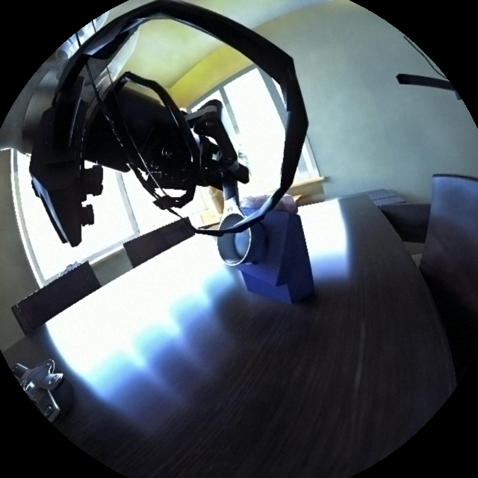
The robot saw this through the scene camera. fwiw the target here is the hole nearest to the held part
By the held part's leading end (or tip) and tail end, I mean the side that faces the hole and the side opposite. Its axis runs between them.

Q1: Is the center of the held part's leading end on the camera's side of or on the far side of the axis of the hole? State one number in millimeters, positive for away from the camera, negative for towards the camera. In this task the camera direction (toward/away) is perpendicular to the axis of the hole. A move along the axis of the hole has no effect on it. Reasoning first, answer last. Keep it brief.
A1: Leading end at [247, 240], hole at [250, 242]
Gap along the axis ≈ 2.2 mm
Pushed straight in, it lands at [249, 240]
Its miss has a component of 1.3 px away from the camera
Scale that way ≈ 0.6 px/mm
Offset = 1.3 / 0.6 = 2.2 mm
Final answer: 2.2

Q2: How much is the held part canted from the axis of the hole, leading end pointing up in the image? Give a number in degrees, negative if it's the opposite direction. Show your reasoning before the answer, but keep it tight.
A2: Leading end at [247, 240]
20 mm back along its center line: [235, 239]
If it were straight, that would be at [235, 239]
The difference has a component of 0.7 px up in the image
At about 0.9 px/mm, that's 0.7 / 0.9 = 0.8 mm
Its tail end leans asin(0.8 / 20) = 2° that way, so its leading end points down in the image
Final answer: -2

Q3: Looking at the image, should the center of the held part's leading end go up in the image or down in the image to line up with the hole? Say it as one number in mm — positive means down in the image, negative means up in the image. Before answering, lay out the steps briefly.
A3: Leading end at [247, 240], hole at [250, 242]
Gap along the axis ≈ 2.2 mm
Pushed straight in, it lands at [249, 240]
Its miss has a component of 1.9 px up in the image
Scale that way ≈ 0.84 px/mm
Offset = 1.9 / 0.84 = 2.3 mm
Final answer: 2.3
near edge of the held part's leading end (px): [264, 240]
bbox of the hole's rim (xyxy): [235, 218, 268, 265]
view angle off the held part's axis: 46°
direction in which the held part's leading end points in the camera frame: [0.75, 0.06, 0.66]
